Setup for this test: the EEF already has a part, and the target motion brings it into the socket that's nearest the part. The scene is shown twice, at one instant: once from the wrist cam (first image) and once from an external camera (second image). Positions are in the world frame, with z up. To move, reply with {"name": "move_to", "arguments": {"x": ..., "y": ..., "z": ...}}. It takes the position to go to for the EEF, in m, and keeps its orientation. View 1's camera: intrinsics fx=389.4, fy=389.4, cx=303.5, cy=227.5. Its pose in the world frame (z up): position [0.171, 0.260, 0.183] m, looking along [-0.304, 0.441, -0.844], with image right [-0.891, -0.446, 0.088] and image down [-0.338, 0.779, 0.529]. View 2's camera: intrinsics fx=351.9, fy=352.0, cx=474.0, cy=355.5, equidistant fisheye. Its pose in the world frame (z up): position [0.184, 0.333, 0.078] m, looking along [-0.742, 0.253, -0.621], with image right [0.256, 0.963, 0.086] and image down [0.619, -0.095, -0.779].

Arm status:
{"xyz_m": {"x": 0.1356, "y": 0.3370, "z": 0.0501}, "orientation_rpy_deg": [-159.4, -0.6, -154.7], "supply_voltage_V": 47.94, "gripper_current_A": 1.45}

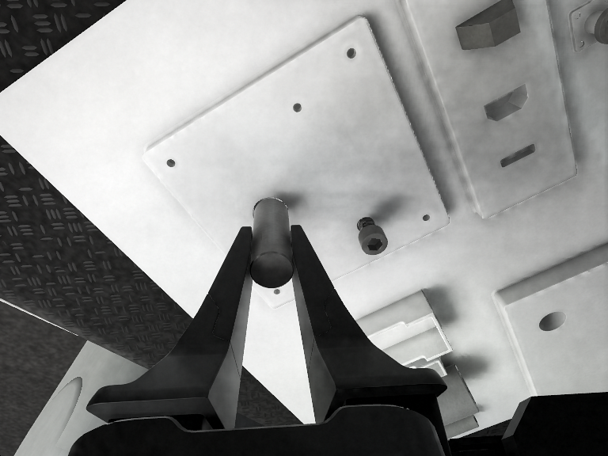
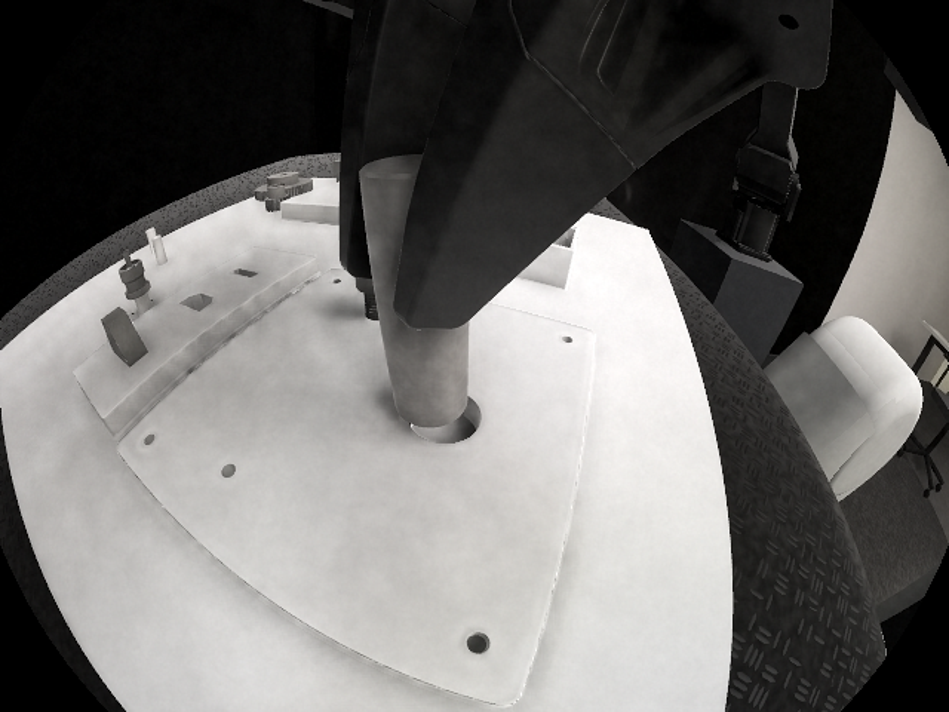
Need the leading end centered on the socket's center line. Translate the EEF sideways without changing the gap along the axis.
{"name": "move_to", "arguments": {"x": 0.1344, "y": 0.3404, "z": 0.0501}}

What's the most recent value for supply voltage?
47.94 V

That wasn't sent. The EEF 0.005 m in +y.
{"name": "move_to", "arguments": {"x": 0.1356, "y": 0.3420, "z": 0.0501}}
